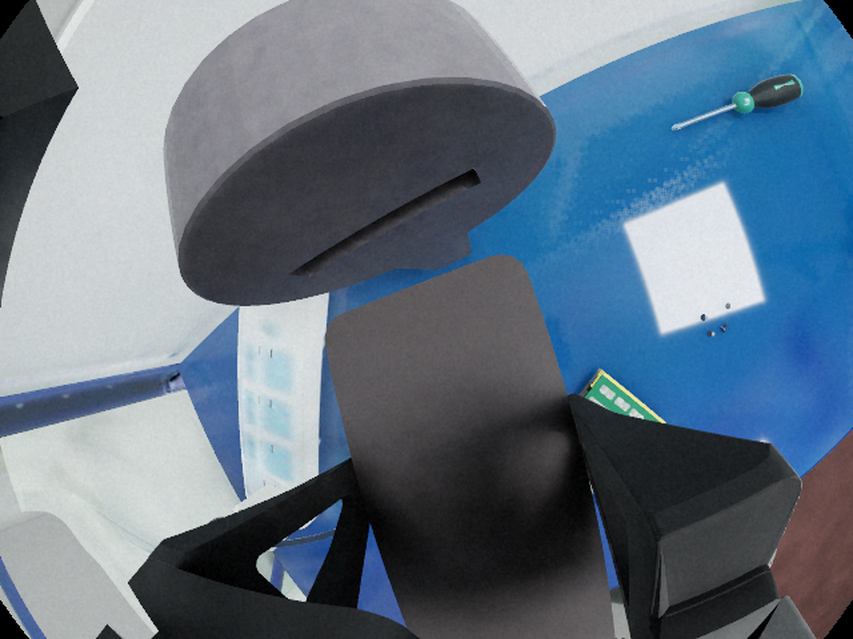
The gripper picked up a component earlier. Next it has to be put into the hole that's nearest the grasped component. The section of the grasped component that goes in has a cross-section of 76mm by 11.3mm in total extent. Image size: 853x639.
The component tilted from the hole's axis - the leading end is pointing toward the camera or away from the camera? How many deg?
10° away
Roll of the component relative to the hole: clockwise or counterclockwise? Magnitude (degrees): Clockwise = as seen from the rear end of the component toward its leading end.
1° clockwise
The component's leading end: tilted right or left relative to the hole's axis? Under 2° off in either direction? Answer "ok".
Right
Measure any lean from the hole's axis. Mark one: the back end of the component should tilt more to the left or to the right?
right
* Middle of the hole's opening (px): (379, 227)
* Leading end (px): (416, 290)
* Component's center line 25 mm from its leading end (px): (434, 358)
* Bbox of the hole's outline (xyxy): [287, 167, 481, 276]
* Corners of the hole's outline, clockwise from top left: (287, 274), (474, 167), (481, 182), (309, 276)
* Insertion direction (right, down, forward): [-0.40, -0.92, 0.07]
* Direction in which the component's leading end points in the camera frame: [-0.26, -0.94, 0.24]
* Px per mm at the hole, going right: 2.7
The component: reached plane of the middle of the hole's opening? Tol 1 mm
No
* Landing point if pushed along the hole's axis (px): (387, 224)
